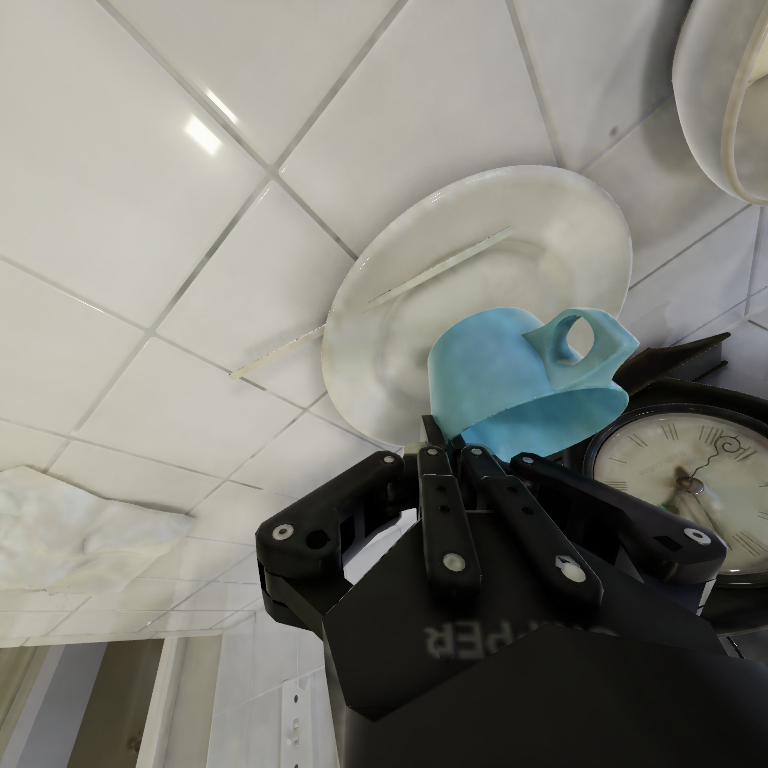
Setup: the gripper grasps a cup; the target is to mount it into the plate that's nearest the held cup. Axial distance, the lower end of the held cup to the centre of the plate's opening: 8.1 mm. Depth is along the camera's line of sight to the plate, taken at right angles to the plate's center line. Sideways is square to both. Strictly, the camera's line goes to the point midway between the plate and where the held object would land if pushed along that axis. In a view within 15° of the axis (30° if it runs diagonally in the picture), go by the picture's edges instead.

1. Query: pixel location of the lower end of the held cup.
(480, 347)
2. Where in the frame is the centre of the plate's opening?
(479, 354)
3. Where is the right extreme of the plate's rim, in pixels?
(621, 252)
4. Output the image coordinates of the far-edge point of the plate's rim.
(525, 414)
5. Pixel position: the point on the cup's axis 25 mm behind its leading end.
(495, 379)
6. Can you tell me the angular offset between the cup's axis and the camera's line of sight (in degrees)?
56
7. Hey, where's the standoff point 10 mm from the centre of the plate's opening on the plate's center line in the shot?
(485, 363)
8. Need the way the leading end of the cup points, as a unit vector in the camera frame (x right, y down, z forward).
[-0.19, -0.81, 0.55]
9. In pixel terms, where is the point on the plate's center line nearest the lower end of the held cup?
(484, 361)
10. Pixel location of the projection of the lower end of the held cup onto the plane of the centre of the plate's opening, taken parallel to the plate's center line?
(474, 340)
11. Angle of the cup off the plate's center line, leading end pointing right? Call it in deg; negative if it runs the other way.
9
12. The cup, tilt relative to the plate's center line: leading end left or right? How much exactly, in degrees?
9° right
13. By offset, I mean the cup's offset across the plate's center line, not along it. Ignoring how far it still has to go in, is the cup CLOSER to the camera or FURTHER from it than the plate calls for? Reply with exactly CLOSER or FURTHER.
CLOSER
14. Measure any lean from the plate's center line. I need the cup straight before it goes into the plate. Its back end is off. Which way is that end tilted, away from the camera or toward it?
Away from the camera.
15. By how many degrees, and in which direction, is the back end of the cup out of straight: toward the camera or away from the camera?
9°, away from the camera
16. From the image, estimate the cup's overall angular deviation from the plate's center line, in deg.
13
